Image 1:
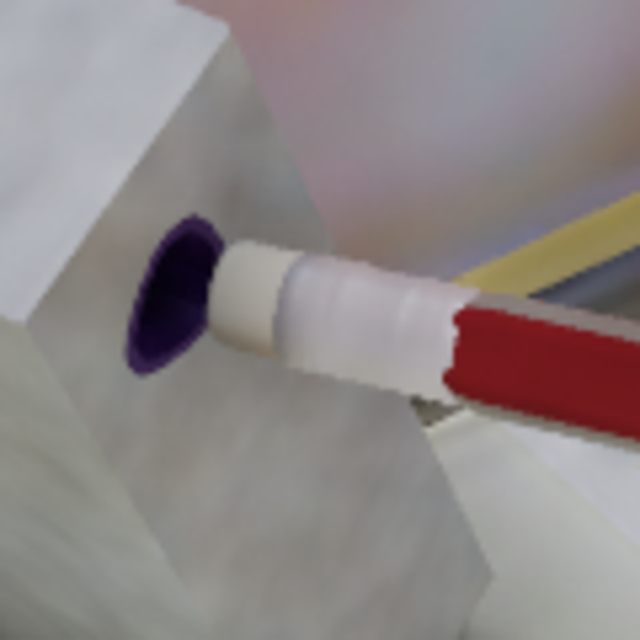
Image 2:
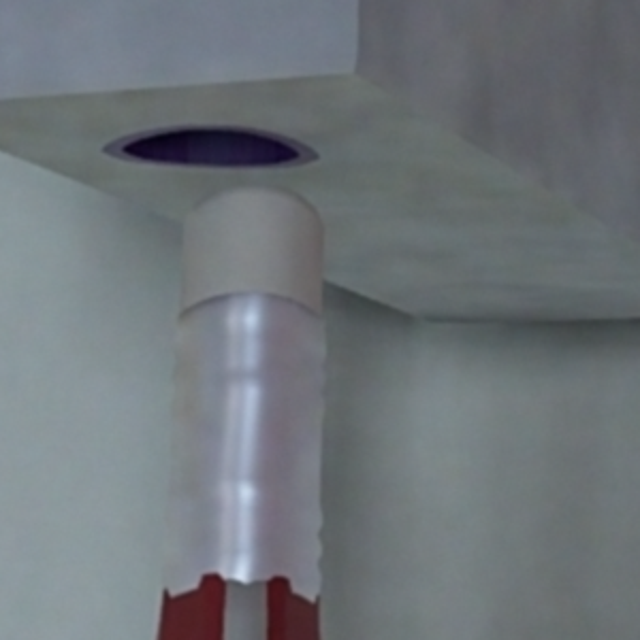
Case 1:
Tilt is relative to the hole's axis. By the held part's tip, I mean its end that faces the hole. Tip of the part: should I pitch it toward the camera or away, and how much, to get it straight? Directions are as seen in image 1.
Toward, 9°
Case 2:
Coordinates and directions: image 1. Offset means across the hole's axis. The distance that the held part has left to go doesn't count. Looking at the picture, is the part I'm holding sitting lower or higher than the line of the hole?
higher
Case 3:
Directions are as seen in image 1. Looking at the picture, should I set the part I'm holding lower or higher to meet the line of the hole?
lower
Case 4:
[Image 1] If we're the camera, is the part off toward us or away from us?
away from us
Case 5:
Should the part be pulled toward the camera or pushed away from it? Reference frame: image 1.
pulled
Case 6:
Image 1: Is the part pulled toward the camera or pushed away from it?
pushed
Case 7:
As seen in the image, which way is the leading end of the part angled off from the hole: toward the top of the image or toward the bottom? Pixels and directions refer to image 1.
bottom
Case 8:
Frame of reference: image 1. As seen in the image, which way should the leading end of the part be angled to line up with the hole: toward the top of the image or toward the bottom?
top
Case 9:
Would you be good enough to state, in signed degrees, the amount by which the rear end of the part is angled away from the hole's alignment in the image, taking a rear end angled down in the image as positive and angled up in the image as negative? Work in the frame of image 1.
-8°
